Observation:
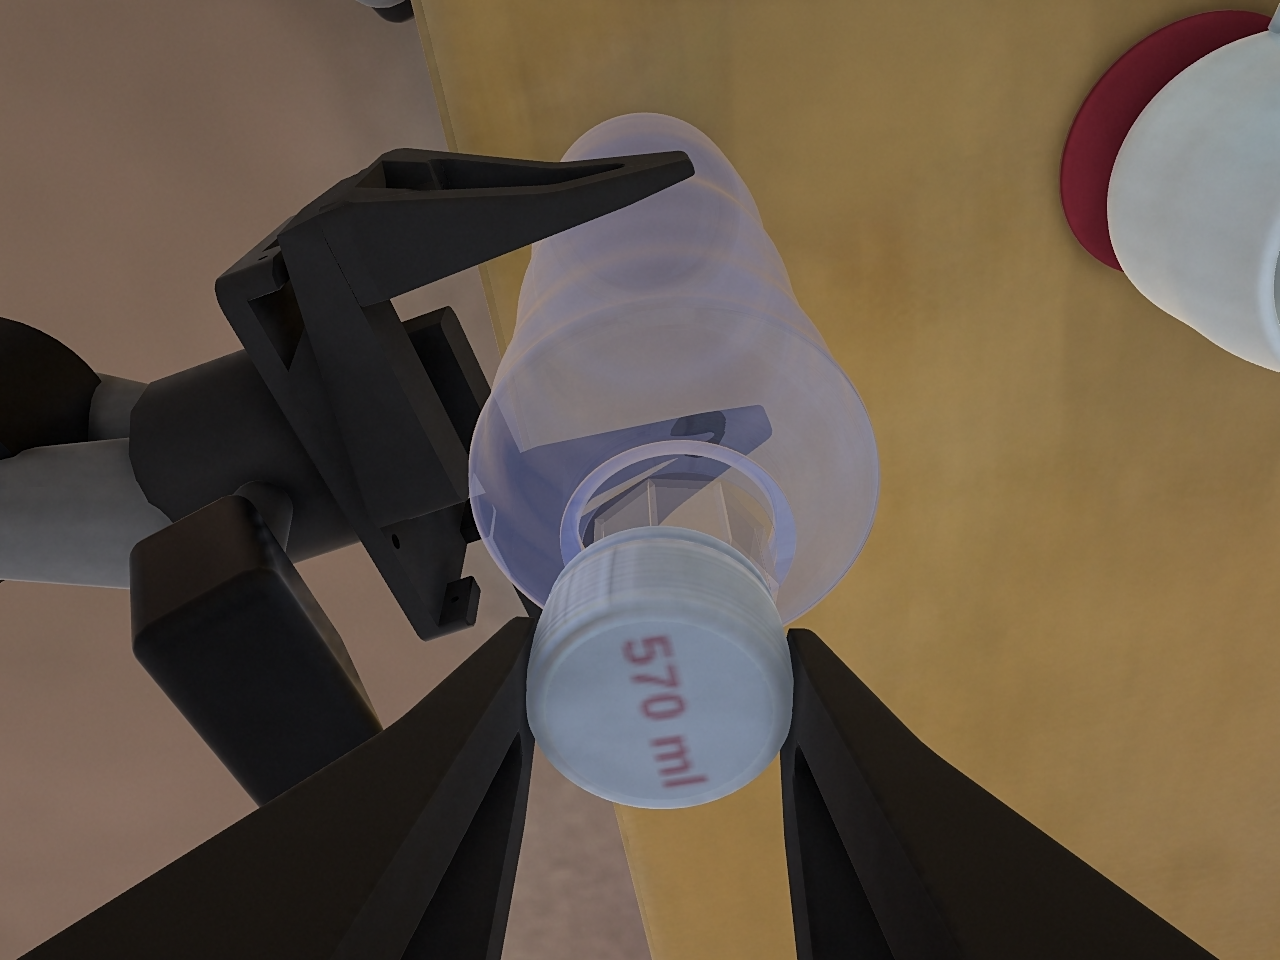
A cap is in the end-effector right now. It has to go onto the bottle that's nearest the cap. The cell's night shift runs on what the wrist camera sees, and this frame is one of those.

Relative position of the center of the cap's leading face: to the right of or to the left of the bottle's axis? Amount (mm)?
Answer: 3.3 mm left

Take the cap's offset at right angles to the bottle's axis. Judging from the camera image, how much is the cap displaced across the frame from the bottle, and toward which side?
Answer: 3.3 mm toward the left

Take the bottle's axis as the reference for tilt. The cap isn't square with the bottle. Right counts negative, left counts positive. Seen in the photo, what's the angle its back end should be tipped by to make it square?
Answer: -3°

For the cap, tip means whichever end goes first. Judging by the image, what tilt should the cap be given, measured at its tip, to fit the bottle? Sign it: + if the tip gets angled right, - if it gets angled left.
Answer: -3°

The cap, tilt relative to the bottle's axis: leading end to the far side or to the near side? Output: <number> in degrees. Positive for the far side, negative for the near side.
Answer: 4

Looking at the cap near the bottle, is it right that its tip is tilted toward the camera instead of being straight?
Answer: No
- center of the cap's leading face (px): (660, 624)
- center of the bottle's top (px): (683, 612)
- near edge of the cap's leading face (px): (651, 523)
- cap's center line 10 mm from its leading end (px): (659, 670)
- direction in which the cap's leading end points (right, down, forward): [0.03, -0.44, 0.90]
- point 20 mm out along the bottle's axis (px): (693, 716)
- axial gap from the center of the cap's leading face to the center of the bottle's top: 2.6 mm
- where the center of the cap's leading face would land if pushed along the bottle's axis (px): (659, 613)
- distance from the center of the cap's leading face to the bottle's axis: 3.3 mm
